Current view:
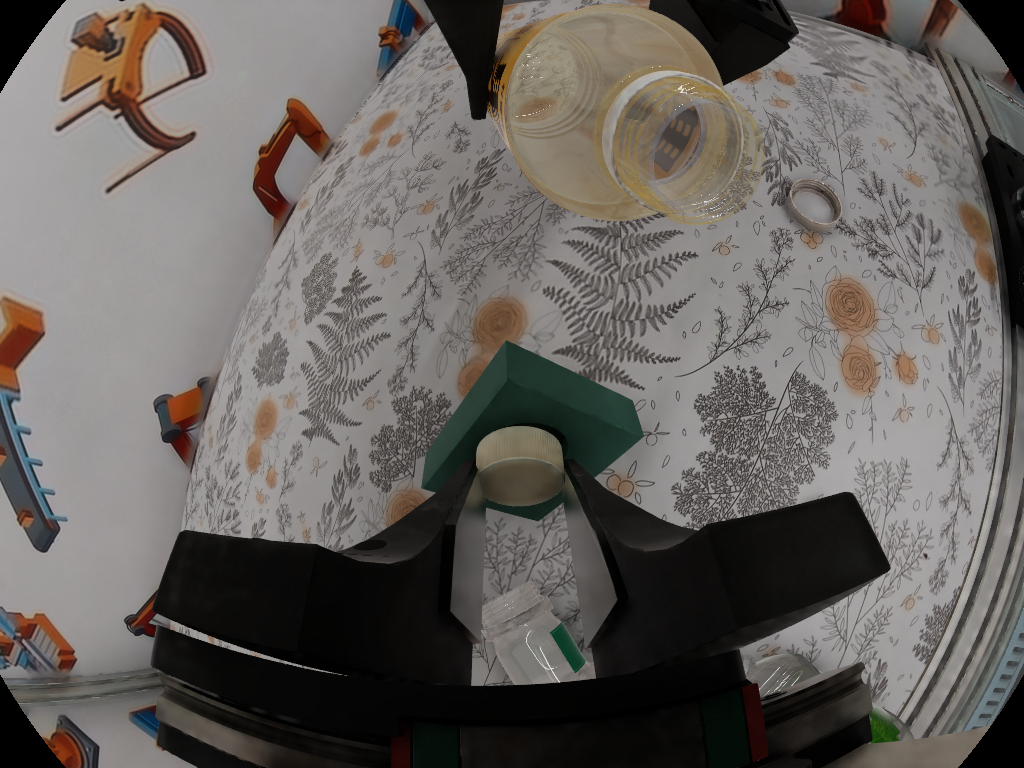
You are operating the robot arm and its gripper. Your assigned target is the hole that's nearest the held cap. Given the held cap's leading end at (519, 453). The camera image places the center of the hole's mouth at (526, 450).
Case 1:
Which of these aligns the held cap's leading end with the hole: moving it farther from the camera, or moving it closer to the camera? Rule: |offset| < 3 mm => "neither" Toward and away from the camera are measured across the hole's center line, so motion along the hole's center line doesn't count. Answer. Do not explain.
Farther
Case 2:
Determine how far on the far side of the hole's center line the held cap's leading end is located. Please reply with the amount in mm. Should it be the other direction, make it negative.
-4.3
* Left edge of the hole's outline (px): (484, 452)
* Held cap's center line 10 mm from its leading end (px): (520, 476)
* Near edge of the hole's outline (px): (525, 422)
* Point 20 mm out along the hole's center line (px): (529, 496)
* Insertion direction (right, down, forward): [-0.03, -0.67, 0.74]
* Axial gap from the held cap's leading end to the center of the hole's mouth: 4.6 mm
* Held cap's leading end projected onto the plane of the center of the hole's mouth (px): (518, 443)
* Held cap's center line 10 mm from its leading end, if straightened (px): (520, 476)
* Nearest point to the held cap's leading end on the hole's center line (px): (527, 460)
